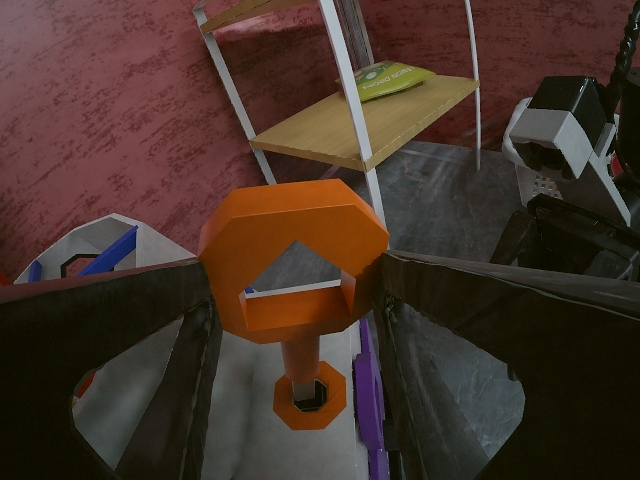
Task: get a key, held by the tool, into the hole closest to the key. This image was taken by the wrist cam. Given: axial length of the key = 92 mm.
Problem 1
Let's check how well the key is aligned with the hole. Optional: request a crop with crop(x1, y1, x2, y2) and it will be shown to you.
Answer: crop(250, 350, 350, 450)
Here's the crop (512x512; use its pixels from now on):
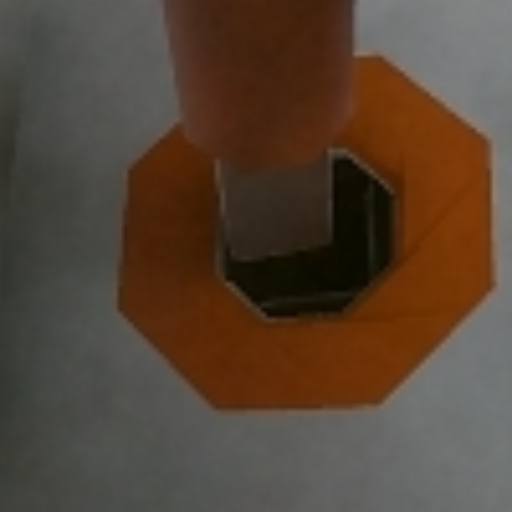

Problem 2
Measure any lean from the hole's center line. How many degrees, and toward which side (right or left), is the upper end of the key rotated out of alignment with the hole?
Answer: 15° to the right

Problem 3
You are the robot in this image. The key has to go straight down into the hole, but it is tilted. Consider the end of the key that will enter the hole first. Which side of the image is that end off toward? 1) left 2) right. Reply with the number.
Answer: 1

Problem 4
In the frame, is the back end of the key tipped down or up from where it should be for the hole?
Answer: up
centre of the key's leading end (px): (274, 224)
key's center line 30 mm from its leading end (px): (259, 41)
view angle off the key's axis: 25°
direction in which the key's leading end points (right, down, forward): [-0.01, 0.80, 0.60]
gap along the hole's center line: 2.4 mm
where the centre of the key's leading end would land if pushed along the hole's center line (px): (283, 234)
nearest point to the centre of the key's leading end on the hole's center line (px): (293, 219)
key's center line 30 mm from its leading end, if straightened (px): (141, 74)
